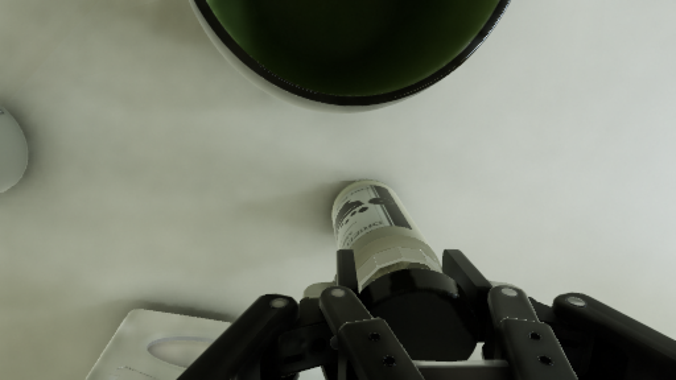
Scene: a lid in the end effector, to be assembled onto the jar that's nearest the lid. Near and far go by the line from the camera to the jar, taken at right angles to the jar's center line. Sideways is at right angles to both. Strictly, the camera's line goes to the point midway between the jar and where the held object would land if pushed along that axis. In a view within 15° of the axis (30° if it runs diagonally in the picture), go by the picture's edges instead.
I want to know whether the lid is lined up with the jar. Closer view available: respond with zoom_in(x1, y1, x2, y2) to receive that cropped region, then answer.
zoom_in(290, 170, 500, 380)
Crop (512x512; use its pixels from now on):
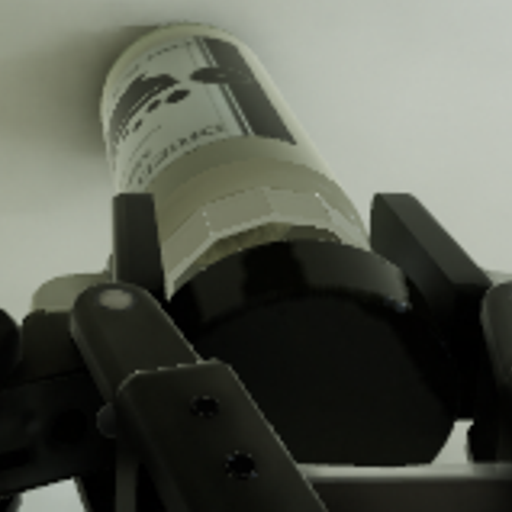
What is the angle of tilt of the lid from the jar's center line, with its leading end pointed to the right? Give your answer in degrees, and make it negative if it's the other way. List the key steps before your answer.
Leading end at (290, 357)
10 mm back along its center line: (303, 407)
If it were straight, that would be at (308, 403)
The difference has a component of 6.4 px to the left
At about 6.97 px/mm, that's 6.4 / 6.97 = 0.9 mm
Its back end leans asin(0.9 / 10) = 5° that way, so its leading end points to the right
=> 5
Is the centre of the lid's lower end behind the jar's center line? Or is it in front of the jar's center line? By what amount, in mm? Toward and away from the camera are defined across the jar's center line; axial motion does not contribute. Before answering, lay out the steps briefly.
Leading end at (290, 357), jar at (271, 317)
Gap along the axis ≈ 9.9 mm
Pushed straight on, it lands at (273, 317)
Its miss has a component of 1.3 px away from the viewer
Scale that way ≈ 4.99 px/mm
Offset = 1.3 / 4.99 = 0.3 mm
=> 0.3 mm behind
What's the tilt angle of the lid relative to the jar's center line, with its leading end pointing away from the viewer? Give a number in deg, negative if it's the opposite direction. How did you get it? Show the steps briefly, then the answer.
Leading end at (290, 357)
10 mm back along its center line: (303, 407)
If it were straight, that would be at (308, 403)
The difference has a component of 2.1 px away from the viewer
At about 5.43 px/mm, that's 2.1 / 5.43 = 0.4 mm
Its back end leans asin(0.4 / 10) = 2° that way, so its leading end points toward the viewer
=> -2
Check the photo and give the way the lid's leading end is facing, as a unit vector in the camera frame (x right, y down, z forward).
[-0.02, -0.41, 0.91]
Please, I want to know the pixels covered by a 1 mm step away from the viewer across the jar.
5.0
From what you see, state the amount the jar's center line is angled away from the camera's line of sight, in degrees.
39
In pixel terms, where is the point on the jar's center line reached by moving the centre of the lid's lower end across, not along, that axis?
(287, 356)
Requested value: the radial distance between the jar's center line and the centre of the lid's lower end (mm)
0.4
